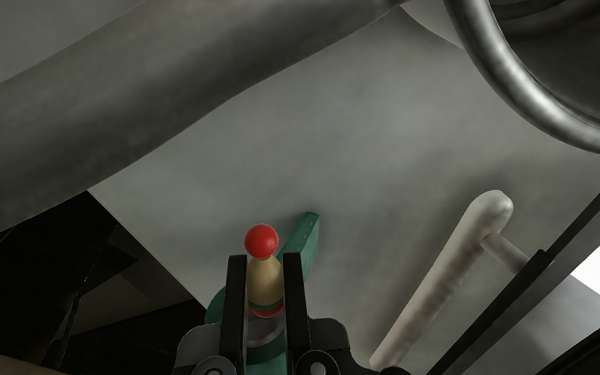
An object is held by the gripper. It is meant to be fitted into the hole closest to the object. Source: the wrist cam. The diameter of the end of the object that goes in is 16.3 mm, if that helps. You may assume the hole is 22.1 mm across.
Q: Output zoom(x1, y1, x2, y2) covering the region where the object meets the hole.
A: zoom(180, 210, 340, 370)
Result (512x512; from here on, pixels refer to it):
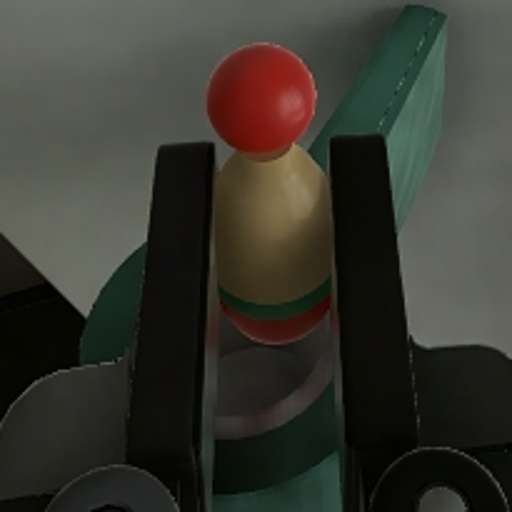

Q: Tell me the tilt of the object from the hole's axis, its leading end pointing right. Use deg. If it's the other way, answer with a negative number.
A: 0

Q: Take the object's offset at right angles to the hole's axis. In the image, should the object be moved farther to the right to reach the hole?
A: No

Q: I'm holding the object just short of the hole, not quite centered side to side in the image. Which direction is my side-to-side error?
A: Rightward.

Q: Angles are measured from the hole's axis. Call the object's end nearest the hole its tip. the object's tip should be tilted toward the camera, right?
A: no

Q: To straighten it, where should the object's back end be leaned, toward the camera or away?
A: It should be leaned toward the camera.
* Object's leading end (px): [280, 302]
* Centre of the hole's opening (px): [239, 330]
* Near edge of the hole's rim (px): [248, 415]
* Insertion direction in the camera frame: [-0.01, 0.81, 0.59]
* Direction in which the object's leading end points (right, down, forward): [0.00, 0.83, 0.56]
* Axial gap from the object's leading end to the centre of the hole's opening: 4.8 mm
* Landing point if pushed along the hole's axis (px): [282, 323]
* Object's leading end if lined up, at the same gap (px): [236, 309]
